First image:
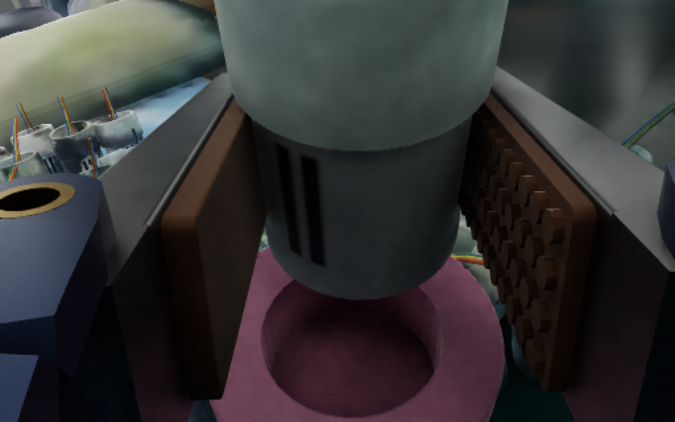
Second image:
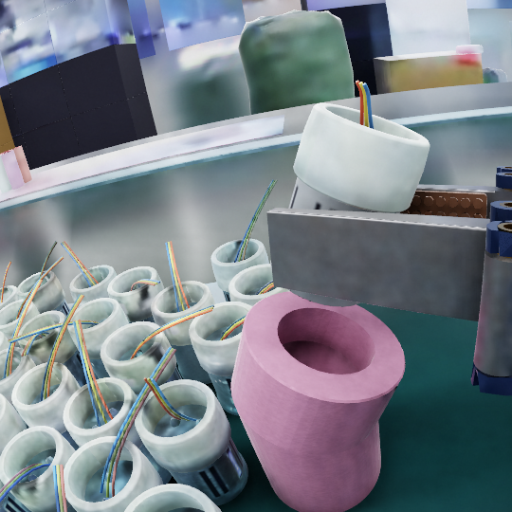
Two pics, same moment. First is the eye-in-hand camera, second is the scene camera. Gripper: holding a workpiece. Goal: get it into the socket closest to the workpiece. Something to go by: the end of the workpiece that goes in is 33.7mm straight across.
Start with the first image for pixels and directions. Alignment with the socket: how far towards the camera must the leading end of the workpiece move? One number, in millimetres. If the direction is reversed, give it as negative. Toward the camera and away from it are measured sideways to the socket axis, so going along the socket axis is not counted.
10
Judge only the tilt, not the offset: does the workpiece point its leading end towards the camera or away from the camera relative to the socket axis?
away
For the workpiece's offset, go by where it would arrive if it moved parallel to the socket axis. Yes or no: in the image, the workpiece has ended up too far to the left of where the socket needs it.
No
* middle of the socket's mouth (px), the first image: [351, 331]
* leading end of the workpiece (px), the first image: [361, 222]
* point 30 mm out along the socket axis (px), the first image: [348, 223]
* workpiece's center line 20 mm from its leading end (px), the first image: [360, 136]
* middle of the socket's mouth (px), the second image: [327, 338]
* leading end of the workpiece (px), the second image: [320, 275]
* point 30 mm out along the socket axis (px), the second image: [354, 263]
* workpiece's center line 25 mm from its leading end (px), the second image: [344, 207]
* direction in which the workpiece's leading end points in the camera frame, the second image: [-0.27, 0.87, 0.42]
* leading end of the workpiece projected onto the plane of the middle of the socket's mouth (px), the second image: [305, 322]
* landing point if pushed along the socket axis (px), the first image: [361, 289]
